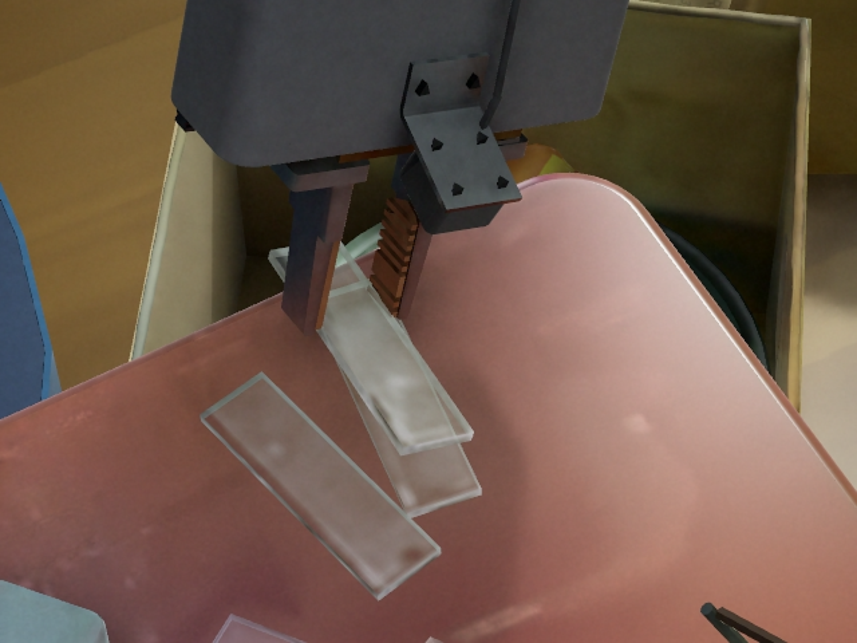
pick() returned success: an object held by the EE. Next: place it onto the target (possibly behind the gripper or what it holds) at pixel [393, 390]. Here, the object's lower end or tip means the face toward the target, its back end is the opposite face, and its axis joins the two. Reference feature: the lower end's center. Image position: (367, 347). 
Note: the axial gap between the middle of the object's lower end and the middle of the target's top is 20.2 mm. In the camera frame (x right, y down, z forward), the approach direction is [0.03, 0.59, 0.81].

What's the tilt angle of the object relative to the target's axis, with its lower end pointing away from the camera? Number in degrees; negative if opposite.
-11
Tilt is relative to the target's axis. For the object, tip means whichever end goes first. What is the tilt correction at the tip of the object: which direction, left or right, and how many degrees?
Right, 17°
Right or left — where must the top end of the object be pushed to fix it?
It must be pushed to the left.
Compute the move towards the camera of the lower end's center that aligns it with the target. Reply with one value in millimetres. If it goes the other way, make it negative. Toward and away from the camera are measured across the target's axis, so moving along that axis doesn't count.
+3.3
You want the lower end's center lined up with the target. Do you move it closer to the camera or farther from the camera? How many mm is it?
Closer, 3.3 mm
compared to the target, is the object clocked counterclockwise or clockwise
counterclockwise
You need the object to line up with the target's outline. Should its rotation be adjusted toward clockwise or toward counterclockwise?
It should be adjusted toward clockwise.
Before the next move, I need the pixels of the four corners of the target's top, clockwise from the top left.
(308, 297), (381, 274), (482, 488), (406, 514)
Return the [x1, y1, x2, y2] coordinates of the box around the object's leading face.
[267, 246, 471, 455]
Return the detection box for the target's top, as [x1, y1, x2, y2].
[308, 274, 482, 514]
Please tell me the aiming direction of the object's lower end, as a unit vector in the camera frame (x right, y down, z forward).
[-0.25, 0.73, 0.64]
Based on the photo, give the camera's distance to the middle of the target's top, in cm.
99.1 cm
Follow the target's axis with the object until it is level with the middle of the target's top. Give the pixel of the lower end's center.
(370, 384)
